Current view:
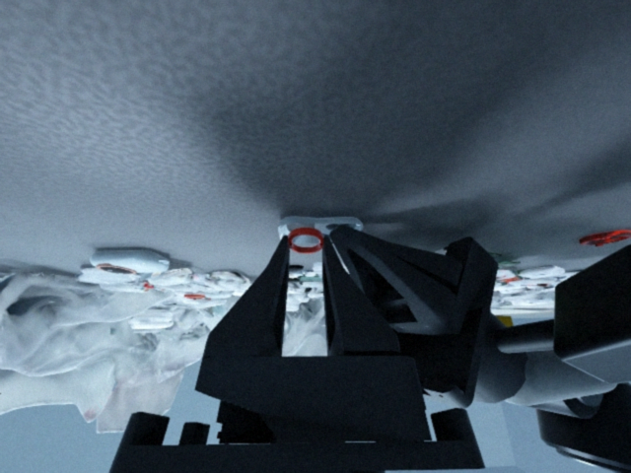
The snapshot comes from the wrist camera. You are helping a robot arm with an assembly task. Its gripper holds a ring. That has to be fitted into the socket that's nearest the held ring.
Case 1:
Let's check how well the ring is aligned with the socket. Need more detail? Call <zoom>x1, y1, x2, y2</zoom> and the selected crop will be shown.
<zoom>160, 140, 380, 360</zoom>
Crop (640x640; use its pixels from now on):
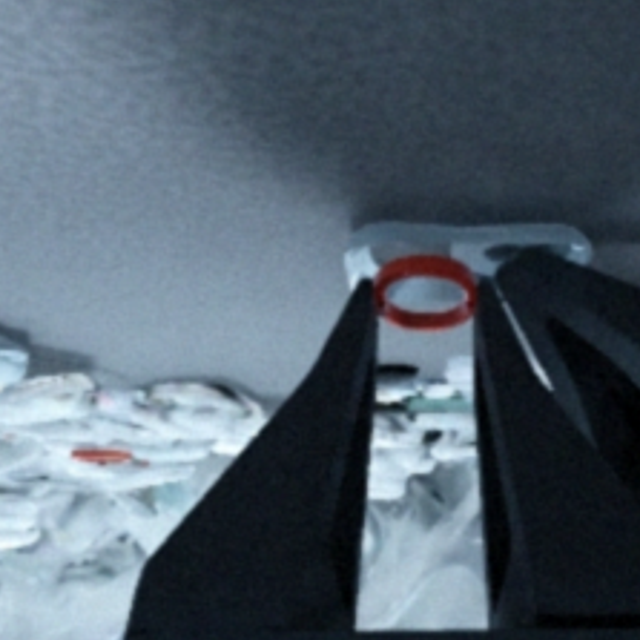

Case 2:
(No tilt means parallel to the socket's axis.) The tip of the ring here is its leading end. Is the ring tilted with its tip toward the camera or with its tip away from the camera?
It's tilted 6.8° with its tip away from the camera.

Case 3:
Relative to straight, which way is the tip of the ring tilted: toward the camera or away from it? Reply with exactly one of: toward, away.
away

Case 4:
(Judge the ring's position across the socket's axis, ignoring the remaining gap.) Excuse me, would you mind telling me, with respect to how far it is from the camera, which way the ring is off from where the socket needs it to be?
Too near the camera

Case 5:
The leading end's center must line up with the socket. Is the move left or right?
Right

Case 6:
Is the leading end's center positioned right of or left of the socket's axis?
Left

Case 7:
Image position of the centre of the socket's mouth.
(466, 273)

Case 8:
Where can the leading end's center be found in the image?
(425, 287)

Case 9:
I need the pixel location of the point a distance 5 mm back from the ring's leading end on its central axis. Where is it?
(425, 308)

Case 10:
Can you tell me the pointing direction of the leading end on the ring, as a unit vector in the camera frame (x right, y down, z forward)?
[-0.01, -0.88, 0.47]

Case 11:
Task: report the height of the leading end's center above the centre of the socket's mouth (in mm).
6.6 mm

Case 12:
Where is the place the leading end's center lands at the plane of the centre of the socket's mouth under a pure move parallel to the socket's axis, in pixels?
(425, 258)
